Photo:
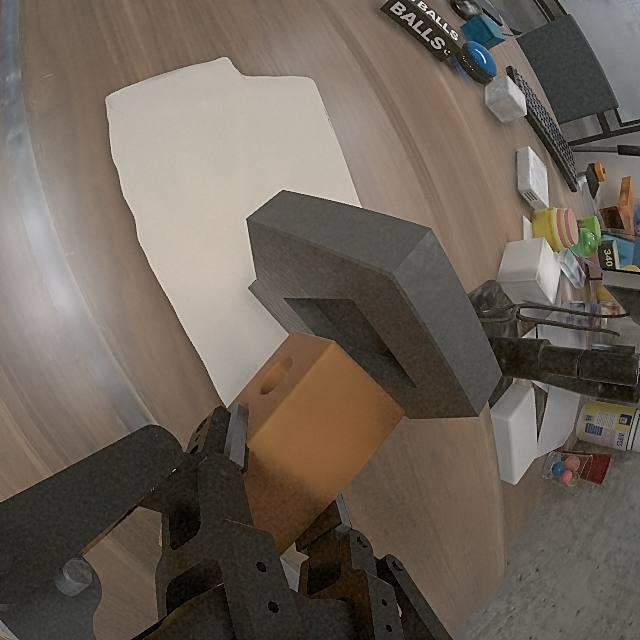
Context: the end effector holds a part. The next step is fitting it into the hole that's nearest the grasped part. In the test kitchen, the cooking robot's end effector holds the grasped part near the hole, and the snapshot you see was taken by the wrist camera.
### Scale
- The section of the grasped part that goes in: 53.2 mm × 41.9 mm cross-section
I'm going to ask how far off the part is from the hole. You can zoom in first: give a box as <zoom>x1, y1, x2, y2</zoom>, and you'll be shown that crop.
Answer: <zoom>210, 250, 480, 520</zoom>
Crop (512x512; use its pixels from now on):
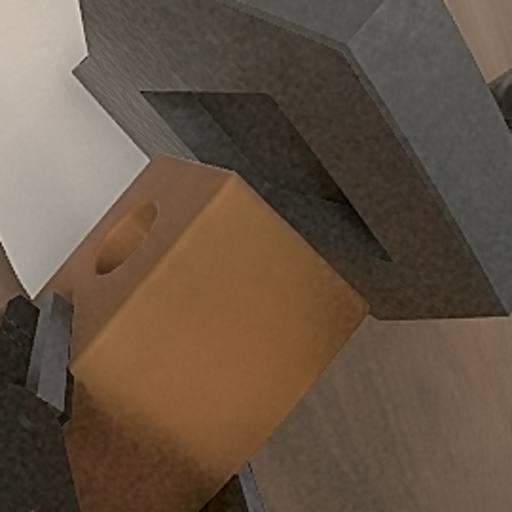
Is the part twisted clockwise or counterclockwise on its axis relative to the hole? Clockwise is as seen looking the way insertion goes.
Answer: counterclockwise
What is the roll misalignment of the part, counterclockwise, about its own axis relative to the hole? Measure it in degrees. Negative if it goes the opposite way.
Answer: 7
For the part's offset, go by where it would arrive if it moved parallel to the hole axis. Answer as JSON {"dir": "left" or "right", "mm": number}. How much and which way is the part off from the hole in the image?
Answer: {"dir": "right", "mm": 7}
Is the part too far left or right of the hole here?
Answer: right
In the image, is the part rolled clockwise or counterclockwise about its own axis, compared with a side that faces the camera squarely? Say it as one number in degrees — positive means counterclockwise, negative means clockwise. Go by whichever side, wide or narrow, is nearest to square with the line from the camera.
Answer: -25
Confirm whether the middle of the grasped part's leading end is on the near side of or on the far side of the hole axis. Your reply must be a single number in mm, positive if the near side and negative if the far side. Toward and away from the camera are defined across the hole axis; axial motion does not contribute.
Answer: -11
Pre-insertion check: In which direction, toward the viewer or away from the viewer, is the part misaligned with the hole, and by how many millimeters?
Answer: Away from the viewer, 11 mm
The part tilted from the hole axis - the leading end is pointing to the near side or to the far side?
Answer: near side
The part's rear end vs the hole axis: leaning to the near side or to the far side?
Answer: far side
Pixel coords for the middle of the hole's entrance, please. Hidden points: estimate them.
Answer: (254, 169)
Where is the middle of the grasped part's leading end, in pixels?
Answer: (254, 220)
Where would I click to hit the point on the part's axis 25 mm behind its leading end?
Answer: (180, 306)
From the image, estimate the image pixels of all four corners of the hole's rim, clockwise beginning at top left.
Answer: (138, 91), (268, 92), (395, 263), (245, 213)
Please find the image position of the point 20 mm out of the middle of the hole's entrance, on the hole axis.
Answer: (190, 240)
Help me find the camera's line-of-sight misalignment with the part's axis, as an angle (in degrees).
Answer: 82
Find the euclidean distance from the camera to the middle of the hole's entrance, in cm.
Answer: 12.5 cm
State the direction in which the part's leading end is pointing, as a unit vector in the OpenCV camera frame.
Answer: [0.65, -0.73, 0.20]
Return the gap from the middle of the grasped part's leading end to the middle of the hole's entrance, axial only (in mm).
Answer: 6
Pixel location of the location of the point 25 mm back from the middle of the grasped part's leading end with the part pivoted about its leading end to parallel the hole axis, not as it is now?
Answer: (180, 306)
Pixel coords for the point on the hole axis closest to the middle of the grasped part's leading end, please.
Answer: (236, 188)
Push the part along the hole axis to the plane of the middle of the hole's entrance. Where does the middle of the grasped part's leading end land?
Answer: (270, 202)
